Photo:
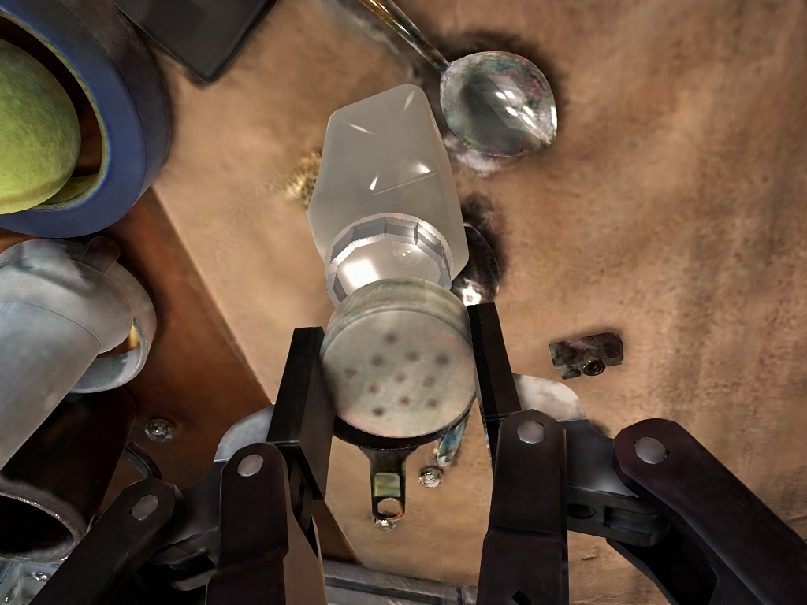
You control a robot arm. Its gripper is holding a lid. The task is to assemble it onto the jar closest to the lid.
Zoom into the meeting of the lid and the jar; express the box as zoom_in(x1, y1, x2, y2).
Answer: zoom_in(220, 190, 510, 480)
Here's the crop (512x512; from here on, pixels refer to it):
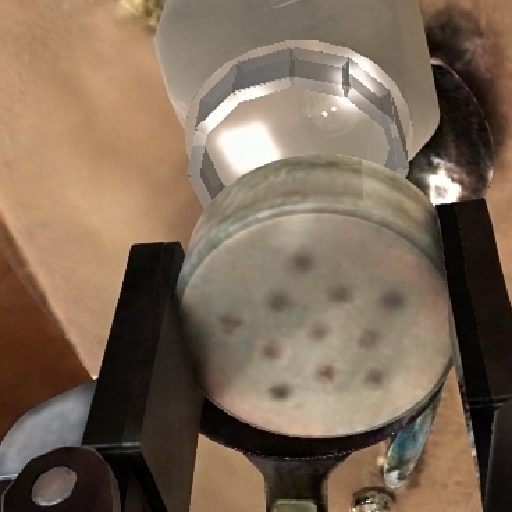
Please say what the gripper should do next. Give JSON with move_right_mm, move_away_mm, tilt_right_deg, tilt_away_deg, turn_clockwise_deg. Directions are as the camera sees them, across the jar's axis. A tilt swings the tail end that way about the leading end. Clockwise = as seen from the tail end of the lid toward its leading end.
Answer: {"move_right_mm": -3.8, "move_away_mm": -7.4, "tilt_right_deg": 2, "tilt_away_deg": 9, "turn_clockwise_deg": 0}
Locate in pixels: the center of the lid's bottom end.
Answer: [321, 269]
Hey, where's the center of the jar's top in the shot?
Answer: [297, 171]
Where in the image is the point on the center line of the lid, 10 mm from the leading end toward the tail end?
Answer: [318, 308]
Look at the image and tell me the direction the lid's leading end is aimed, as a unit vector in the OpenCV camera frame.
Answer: [0.03, -0.50, 0.87]
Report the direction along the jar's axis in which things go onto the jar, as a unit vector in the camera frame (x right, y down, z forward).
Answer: [-0.01, -0.62, 0.78]
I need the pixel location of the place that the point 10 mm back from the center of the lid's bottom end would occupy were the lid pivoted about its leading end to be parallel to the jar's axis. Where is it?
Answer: [321, 316]
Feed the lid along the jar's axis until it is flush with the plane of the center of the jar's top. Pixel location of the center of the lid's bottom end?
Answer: [320, 207]
